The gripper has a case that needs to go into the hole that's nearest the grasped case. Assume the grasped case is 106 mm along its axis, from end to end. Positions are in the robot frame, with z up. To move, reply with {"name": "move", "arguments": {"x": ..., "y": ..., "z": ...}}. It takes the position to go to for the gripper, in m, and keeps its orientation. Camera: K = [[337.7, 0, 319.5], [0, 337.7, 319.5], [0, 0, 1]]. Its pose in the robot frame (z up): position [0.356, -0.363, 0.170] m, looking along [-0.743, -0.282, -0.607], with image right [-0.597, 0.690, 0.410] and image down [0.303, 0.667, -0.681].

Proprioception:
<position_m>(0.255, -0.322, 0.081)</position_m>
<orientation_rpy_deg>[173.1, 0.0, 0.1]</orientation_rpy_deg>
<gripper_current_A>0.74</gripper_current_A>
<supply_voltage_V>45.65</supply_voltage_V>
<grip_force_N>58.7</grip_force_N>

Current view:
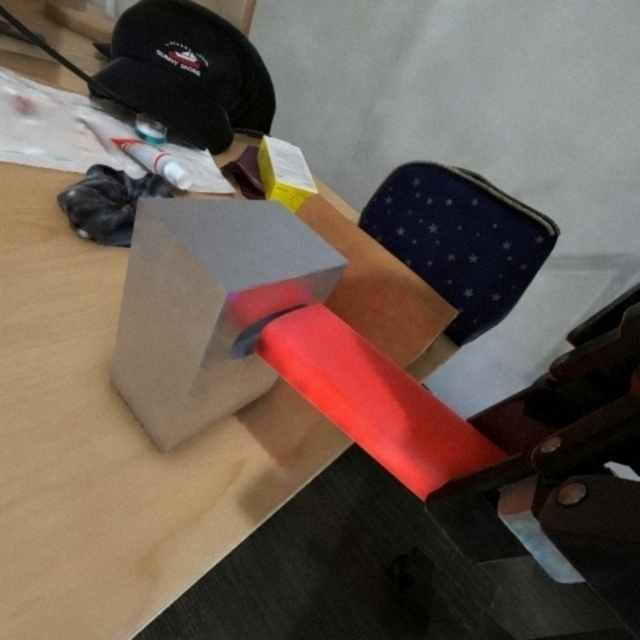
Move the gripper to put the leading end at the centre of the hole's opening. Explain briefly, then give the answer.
Now at (0.255, -0.322, 0.081)
Move by (0.006, -0.004, -0.003)
x: 0.255 + 0.006 = 0.261
y: -0.322 - 0.004 = -0.326
z: 0.081 - 0.003 = 0.078
So: {"name": "move", "arguments": {"x": 0.261, "y": -0.326, "z": 0.078}}

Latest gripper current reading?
0.74 A
